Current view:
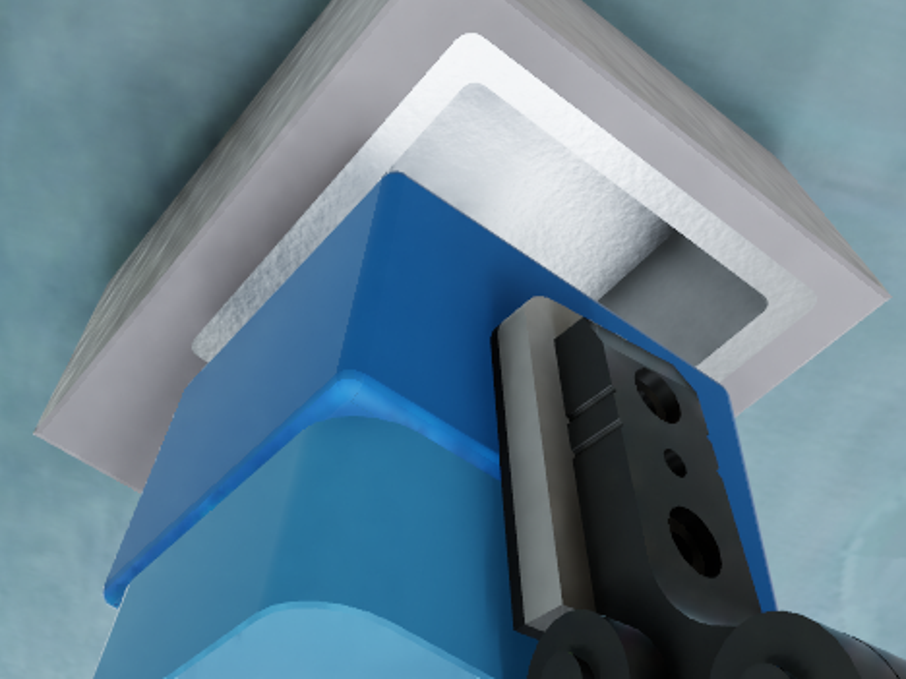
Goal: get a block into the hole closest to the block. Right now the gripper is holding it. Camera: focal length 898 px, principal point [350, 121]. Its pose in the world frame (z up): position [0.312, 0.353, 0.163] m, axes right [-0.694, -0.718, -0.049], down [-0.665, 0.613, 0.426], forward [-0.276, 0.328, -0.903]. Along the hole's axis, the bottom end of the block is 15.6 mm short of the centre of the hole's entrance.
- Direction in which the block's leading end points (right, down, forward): [0.17, -0.54, 0.83]
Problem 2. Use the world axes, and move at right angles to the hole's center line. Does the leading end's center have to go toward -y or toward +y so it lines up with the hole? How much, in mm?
-y, 7.7 mm
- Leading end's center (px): [438, 385]
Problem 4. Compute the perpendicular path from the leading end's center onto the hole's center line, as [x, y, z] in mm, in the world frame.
[-6.9, -7.7, 0.0]
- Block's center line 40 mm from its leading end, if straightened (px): [451, 613]
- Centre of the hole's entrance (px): [493, 325]
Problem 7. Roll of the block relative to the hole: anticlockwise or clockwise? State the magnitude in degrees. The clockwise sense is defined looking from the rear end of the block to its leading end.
Anticlockwise, 2.3 degrees
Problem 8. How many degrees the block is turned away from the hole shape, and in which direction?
2.3° counterclockwise
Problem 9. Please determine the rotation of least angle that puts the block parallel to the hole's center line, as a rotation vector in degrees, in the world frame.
[10, 1, 0]
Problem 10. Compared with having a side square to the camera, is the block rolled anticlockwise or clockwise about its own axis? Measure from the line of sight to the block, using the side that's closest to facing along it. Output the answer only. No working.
Clockwise
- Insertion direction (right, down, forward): [0.05, -0.43, 0.90]
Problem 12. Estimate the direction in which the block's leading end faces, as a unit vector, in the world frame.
[0.01, -0.18, -0.98]
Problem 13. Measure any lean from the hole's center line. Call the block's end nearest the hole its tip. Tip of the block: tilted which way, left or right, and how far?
7.9° to the right
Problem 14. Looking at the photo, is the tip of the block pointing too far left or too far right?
It's pointing too far right.
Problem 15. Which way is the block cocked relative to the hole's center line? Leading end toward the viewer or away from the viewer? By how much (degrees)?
Toward, 6.6 degrees
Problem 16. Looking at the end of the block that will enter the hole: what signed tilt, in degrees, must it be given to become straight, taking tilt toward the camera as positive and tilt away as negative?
-6.6°
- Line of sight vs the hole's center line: 38.3 degrees
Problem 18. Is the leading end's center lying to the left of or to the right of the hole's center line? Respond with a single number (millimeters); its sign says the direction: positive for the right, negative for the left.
-10.3
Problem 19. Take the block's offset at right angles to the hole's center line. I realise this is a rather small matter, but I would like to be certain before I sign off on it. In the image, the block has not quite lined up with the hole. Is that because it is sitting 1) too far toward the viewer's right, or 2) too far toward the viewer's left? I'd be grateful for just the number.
2
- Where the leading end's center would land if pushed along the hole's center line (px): [434, 325]
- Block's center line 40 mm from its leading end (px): [410, 635]
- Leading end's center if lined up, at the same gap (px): [502, 386]
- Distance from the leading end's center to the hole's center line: 10.4 mm
